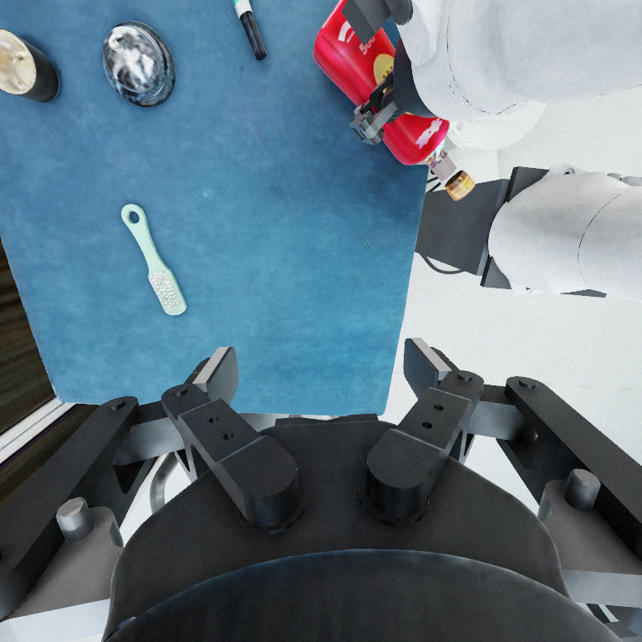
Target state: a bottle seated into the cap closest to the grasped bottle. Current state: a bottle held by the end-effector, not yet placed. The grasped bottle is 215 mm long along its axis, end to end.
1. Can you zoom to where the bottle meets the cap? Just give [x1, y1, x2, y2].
[400, 110, 500, 210]
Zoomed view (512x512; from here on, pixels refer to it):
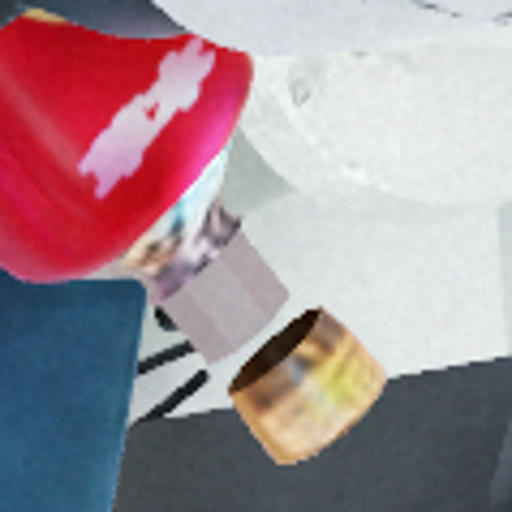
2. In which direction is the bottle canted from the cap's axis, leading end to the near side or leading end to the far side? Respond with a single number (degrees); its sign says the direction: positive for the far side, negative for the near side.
+4
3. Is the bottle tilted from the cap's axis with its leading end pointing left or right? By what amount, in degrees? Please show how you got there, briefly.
Leading end at x=246, y=326
50 mm back along its center line: x=126, y=172
If it were straight, that would be at x=120, y=175
The difference has a component of 6.7 px right
At about 4.88 px/mm, that's 6.7 / 4.88 = 1.4 mm
Its rear end leans asin(1.4 / 50) = 2° that way, so its leading end points left
Final answer: left, 2°
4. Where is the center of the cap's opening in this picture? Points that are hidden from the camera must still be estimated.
x=274, y=350
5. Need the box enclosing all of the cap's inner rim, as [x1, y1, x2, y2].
[229, 308, 321, 392]
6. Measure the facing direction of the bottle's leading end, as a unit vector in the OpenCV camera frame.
[0.73, 0.60, 0.32]
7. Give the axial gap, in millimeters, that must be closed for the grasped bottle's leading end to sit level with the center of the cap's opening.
8.9 mm
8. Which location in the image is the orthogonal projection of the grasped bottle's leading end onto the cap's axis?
x=252, y=324
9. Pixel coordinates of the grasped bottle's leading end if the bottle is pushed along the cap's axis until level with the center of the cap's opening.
x=268, y=352
